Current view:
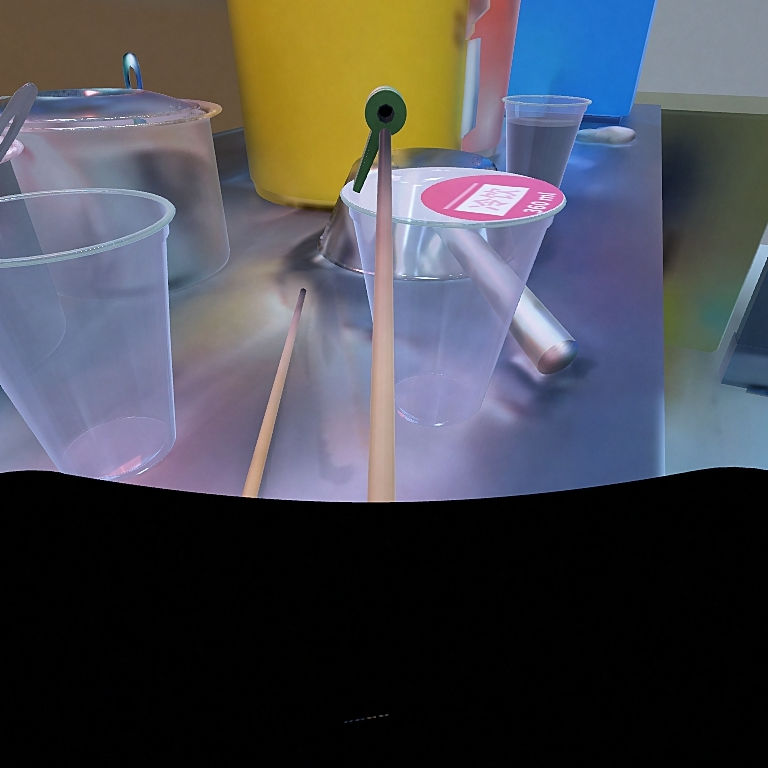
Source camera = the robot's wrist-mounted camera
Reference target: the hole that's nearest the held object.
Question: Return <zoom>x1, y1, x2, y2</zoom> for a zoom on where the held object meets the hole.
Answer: <zoom>340, 100, 440, 200</zoom>
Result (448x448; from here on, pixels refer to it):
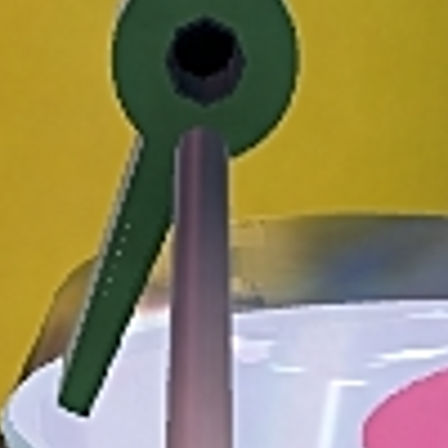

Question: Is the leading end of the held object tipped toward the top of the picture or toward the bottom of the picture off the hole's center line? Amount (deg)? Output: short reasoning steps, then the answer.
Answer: Leading end at (202, 152)
30 mm back along its center line: (200, 344)
If it were straight, that would be at (207, 214)
The difference has a component of 134.4 px toward the bottom of the picture
At about 13.41 px/mm, that's 134.4 / 13.41 = 10.0 mm
Its back end leans asin(10.0 / 30) = 19° that way, so its leading end points toward the top of the picture
Final answer: Up, 19°

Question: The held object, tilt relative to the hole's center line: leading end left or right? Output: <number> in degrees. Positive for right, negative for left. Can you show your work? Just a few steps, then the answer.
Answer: Leading end at (202, 152)
30 mm back along its center line: (200, 344)
If it were straight, that would be at (207, 214)
The difference has a component of 6.4 px left
At about 12.64 px/mm, that's 6.4 / 12.64 = 0.5 mm
Its back end leans asin(0.5 / 30) = 1° that way, so its leading end points right
Final answer: 1

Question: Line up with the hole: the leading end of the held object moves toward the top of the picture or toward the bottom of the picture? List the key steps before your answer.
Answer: Leading end at (202, 152), hole at (205, 62)
Gap along the axis ≈ 13.8 mm
Pushed straight in, it lands at (200, 127)
Its miss has a component of 65.8 px toward the bottom of the picture
Scale that way ≈ 11.97 px/mm
Offset = 65.8 / 11.97 = 5.5 mm
Final answer: Up

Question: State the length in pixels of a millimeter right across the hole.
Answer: 10.9

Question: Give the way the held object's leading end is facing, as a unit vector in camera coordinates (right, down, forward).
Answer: [0.01, -0.80, 0.60]

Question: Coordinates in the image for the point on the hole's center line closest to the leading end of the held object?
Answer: (207, 82)
